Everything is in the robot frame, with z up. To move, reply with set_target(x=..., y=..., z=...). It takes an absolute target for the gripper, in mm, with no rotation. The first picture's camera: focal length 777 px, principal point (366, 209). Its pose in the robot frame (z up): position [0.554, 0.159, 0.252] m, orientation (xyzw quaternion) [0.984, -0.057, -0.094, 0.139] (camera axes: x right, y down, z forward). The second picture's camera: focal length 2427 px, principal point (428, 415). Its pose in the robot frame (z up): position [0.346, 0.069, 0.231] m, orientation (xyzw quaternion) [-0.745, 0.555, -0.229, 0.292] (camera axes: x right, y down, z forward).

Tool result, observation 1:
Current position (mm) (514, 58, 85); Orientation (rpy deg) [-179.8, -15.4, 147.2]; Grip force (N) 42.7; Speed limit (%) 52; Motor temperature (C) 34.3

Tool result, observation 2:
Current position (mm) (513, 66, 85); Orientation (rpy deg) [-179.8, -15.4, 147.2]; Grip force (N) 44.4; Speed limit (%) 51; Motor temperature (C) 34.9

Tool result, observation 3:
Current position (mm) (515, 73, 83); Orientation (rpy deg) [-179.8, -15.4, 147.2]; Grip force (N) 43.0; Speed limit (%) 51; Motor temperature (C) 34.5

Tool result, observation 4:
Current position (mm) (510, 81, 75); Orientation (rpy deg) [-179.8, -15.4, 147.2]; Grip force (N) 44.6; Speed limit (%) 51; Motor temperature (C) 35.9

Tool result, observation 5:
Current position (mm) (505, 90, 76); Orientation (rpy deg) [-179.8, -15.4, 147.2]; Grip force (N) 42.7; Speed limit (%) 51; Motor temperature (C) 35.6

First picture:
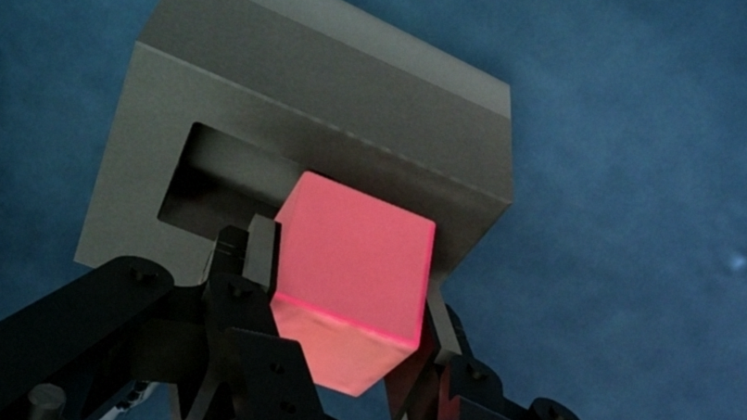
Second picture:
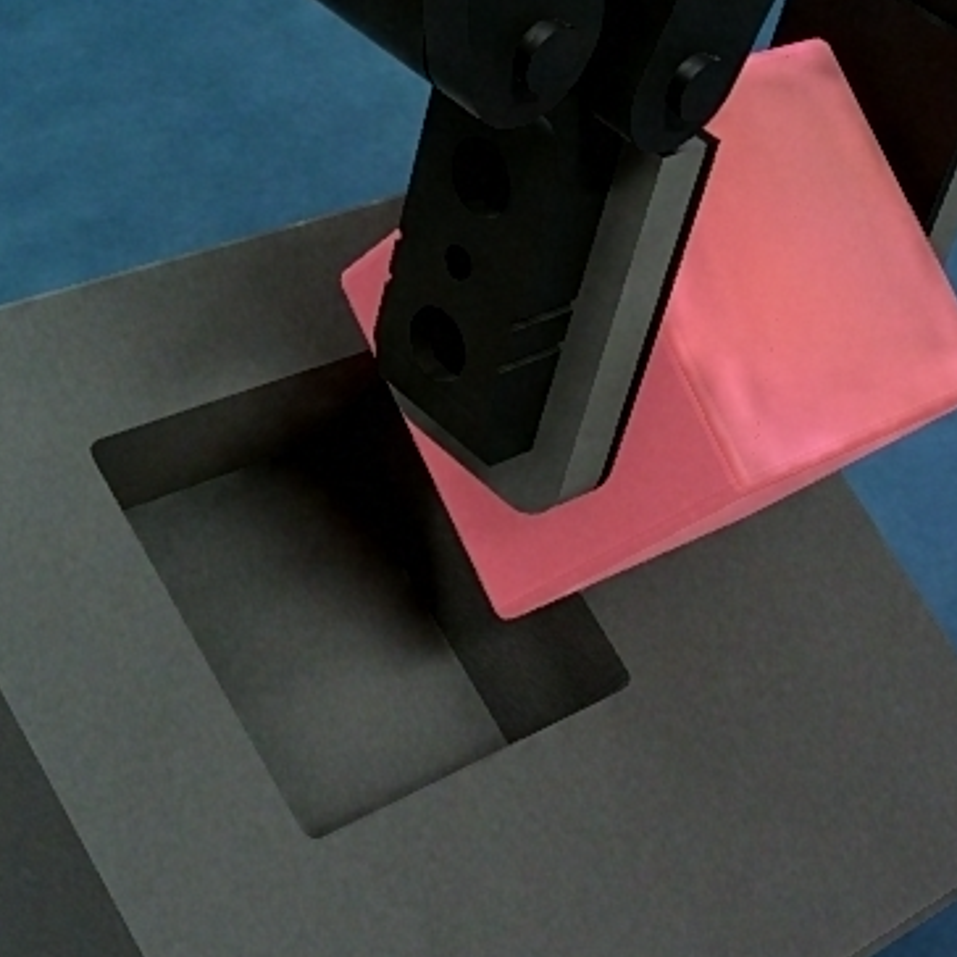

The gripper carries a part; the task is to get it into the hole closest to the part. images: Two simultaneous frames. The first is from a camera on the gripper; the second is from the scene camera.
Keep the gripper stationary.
set_target(x=505, y=90, z=76)
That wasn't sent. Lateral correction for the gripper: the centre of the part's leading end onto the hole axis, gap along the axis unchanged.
set_target(x=479, y=99, z=80)
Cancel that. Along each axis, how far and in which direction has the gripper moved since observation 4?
(-5, 9, 1)
